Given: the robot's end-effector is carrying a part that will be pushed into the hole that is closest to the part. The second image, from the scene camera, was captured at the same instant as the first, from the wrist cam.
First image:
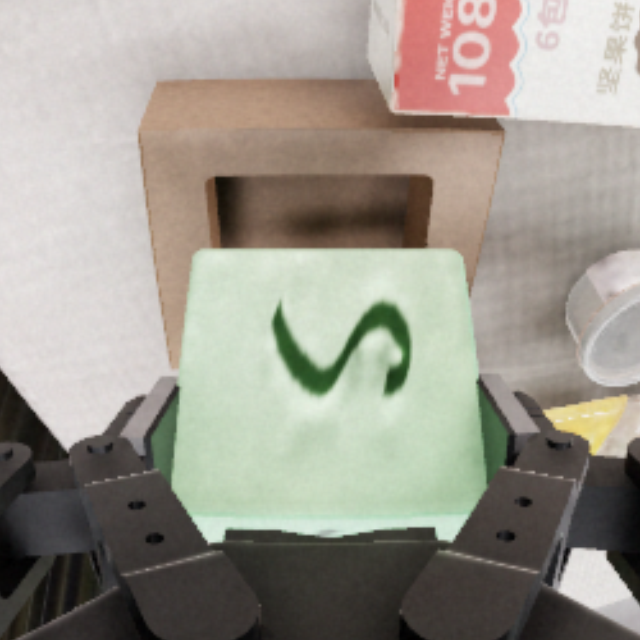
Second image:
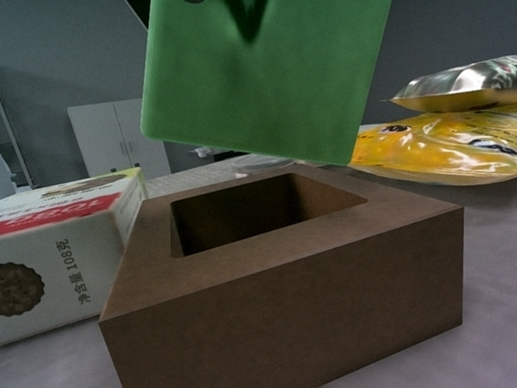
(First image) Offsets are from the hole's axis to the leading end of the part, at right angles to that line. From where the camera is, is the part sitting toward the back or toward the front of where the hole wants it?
front
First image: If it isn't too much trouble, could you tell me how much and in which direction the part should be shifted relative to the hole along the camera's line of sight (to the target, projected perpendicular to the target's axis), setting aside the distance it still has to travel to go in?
3.1 mm away from the camera
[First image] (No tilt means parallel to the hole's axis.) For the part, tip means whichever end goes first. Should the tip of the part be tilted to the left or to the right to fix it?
The tip should be tilted to the left.
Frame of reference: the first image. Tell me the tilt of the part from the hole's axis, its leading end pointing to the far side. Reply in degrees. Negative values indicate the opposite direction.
-19
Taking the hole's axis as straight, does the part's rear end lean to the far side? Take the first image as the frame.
yes
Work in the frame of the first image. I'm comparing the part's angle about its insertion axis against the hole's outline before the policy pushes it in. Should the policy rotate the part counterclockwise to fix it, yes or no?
No.
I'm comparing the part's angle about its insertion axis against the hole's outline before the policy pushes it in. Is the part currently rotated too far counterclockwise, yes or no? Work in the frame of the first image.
Yes.
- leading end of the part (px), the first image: [329, 310]
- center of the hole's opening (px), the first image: [320, 265]
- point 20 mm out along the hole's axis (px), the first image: [325, 304]
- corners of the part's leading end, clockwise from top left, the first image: [193, 245], [468, 246], [428, 357], [225, 357]
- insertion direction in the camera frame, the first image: [-0.07, -0.59, 0.80]
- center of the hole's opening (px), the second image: [251, 201]
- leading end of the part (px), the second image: [232, 142]
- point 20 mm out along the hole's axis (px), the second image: [243, 156]
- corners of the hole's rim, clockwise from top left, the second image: [169, 201], [292, 172], [375, 201], [170, 260]
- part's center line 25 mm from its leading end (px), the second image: [242, 78]
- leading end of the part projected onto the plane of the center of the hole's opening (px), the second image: [244, 203]
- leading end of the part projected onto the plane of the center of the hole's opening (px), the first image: [321, 258]
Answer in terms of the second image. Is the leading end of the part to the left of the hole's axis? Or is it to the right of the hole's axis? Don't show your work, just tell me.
left
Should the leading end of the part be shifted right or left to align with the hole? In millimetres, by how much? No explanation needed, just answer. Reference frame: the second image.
3.2 mm right
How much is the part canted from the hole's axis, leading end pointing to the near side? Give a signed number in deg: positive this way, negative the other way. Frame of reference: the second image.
1
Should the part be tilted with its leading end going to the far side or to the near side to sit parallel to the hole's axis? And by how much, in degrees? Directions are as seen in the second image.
1° to the far side
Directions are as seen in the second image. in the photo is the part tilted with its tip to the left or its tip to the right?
left
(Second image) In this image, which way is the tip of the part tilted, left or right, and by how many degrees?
Left, 20 degrees
